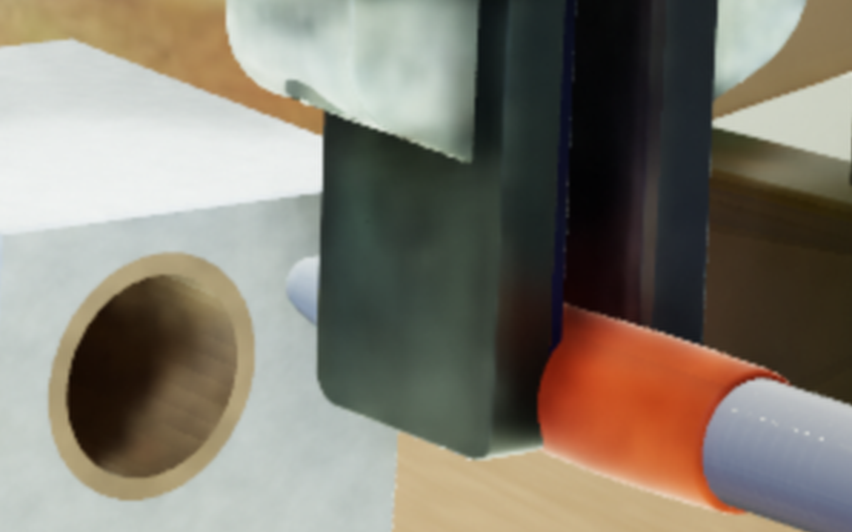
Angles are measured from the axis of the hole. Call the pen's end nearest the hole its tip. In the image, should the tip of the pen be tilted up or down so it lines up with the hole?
up
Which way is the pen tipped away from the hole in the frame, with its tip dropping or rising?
dropping
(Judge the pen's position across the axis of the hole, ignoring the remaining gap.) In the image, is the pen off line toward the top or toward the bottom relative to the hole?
Toward the top
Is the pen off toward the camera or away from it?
away
